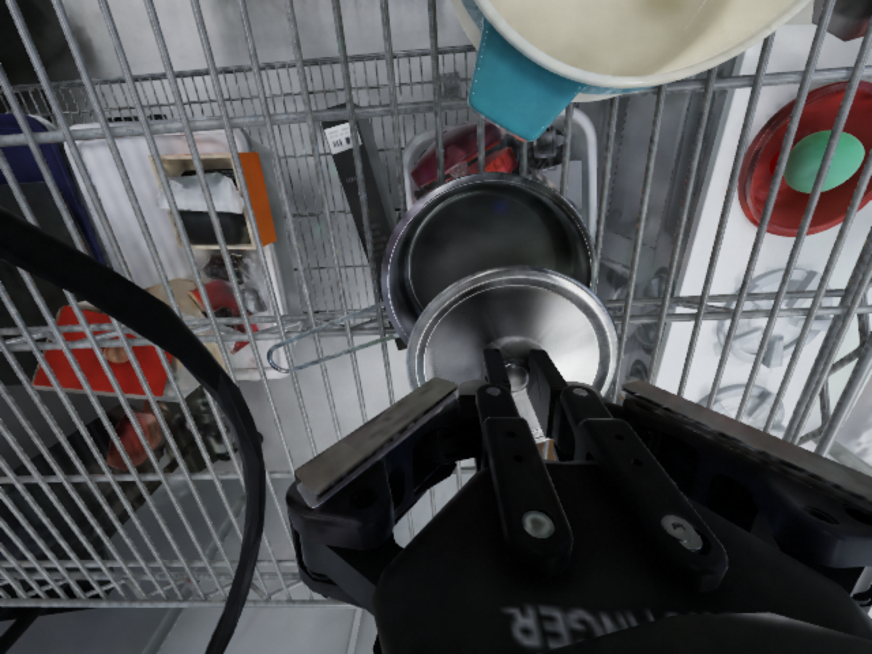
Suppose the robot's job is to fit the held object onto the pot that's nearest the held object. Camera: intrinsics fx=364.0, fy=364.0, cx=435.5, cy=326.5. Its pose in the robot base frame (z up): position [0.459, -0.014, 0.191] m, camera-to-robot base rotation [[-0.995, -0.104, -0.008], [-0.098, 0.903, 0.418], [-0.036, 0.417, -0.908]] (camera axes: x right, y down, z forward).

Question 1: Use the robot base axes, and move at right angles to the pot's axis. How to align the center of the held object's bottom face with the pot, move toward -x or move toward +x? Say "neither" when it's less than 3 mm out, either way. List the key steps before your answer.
Move to the right ≈ 0.5 mm, along [-0.91, -0.41, 0.00]
Move further from the camera ≈ -37.1 mm, along [-0.41, 0.91, 0.00]
x: 0.5 × -0.91 + -37.1 × -0.41 = 14.8 mm
So: +x
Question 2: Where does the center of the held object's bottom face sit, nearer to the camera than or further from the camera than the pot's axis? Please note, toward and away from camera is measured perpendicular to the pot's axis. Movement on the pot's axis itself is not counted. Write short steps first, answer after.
Leading end at x=510, y=366, pot at x=488, y=287
Gap along the axis ≈ 10.8 mm
Pushed straight on, it lands at x=506, y=355
Its miss has a component of 69.9 px further from the camera
Scale that way ≈ 1.89 px/mm
Offset = 69.9 / 1.89 = 37.0 mm
So: further
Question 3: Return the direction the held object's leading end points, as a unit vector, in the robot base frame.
[-0.01, -0.01, -1.00]
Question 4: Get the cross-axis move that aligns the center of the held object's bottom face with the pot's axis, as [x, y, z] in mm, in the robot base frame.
[14.8, -34.0, 0.0]
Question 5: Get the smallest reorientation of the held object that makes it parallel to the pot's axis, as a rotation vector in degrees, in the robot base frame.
[1, 0, 0]
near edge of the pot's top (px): x=456, y=177
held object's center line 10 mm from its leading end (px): x=513, y=378
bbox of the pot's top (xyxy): [382, 172, 598, 378]
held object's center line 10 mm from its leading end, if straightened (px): x=513, y=377
